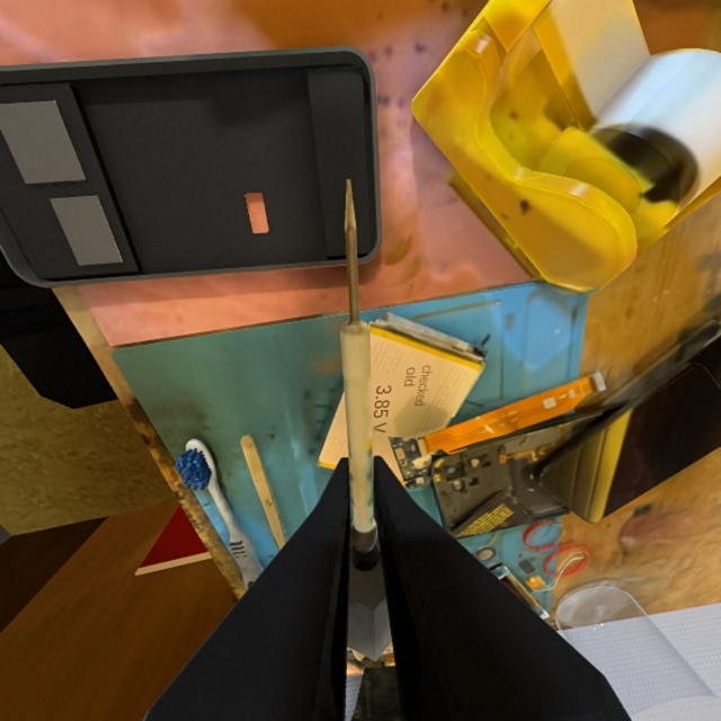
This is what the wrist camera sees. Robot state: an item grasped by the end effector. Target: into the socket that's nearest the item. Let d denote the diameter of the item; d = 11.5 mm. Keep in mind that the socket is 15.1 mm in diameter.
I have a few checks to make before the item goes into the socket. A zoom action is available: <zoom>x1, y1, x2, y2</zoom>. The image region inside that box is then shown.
<zoom>240, 410, 500, 670</zoom>
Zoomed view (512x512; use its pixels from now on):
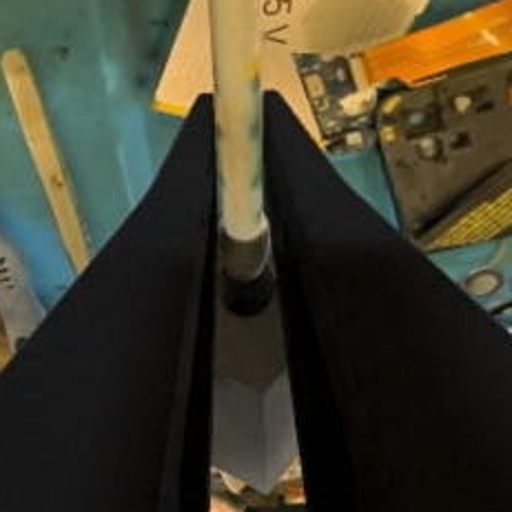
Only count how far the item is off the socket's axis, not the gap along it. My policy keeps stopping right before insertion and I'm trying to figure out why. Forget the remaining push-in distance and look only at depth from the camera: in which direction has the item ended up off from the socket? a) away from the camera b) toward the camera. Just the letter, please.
b
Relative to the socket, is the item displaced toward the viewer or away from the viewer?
Toward the viewer
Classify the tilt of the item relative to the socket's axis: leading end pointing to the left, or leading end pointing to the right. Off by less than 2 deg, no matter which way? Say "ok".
ok
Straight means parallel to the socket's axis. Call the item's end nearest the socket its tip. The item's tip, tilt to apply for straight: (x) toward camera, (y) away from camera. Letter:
x
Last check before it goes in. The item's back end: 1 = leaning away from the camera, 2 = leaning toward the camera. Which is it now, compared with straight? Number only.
2
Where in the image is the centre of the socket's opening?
(245, 284)
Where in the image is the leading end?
(244, 258)
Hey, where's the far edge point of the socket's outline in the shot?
(243, 254)
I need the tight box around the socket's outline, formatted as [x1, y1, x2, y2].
[216, 254, 274, 317]
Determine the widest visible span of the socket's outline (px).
63 px
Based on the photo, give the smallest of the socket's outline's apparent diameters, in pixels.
58 px
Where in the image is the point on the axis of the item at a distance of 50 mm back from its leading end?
(237, 92)
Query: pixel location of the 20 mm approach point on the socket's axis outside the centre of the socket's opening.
(242, 230)
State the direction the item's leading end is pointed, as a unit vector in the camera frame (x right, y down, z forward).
[0.03, 0.90, 0.43]
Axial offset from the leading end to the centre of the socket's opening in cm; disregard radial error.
2.56 cm
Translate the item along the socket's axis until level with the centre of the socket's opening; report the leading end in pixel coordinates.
(248, 330)
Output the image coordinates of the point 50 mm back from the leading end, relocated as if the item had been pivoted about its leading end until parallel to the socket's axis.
(235, 78)
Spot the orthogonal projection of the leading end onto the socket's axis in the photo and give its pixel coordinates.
(241, 214)
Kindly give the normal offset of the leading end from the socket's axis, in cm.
1.05 cm
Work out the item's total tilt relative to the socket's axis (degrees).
4 deg
